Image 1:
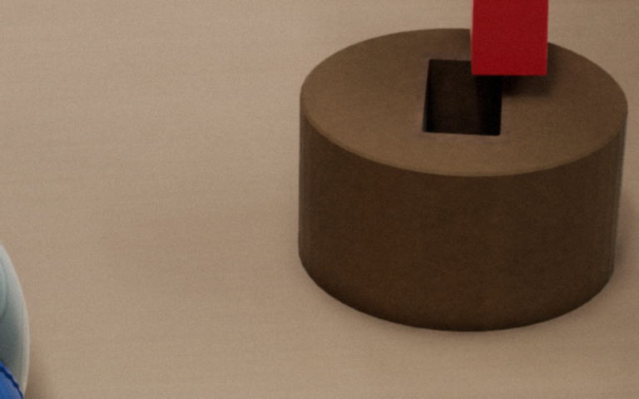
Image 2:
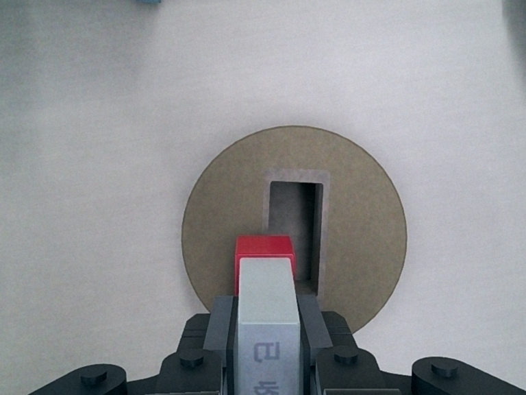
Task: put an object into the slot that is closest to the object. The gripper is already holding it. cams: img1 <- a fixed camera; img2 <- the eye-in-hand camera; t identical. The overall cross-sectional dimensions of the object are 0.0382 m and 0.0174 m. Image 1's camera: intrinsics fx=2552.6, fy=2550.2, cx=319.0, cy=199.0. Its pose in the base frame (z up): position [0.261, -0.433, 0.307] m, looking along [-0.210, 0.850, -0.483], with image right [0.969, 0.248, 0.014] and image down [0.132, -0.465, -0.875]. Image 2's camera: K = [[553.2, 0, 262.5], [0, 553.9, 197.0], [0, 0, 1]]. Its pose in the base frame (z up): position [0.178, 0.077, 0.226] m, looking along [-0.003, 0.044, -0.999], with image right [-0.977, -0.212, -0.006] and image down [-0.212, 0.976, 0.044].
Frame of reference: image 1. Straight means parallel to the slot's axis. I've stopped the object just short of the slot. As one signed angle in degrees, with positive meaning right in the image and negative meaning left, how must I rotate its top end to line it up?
2°
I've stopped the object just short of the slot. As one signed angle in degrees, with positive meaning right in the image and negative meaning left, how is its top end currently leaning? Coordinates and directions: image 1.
-2°
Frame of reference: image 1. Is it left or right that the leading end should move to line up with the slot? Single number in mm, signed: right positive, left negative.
-9.7
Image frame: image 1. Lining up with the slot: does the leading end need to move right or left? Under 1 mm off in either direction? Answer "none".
Left
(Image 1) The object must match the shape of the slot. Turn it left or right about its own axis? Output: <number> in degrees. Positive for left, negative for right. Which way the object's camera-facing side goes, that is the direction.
+2
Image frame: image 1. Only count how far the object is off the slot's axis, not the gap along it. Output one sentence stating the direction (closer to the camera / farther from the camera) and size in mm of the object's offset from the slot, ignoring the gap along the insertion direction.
The object is 17.3 mm farther from the camera.
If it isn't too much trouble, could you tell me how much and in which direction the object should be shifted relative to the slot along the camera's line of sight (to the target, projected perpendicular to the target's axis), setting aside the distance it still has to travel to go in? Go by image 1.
17.3 mm toward the camera
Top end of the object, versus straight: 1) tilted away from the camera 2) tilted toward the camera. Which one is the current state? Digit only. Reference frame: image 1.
1
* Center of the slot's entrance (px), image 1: x=463, y=96
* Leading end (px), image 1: x=506, y=50
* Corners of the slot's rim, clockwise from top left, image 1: x=429, y=58, x=503, y=62, x=500, y=136, x=421, y=132
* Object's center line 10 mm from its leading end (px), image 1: x=507, y=10
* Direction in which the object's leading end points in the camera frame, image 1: [0.00, 0.93, 0.36]
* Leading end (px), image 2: x=263, y=291
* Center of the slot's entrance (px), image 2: x=294, y=239
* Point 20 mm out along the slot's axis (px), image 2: x=297, y=247
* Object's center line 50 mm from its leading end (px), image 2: x=267, y=361
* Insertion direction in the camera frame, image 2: [0.01, -0.04, 1.00]
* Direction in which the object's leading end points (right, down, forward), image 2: [-0.02, -0.18, 0.98]
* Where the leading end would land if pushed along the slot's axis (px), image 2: x=263, y=288
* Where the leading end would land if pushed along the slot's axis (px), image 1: x=506, y=66
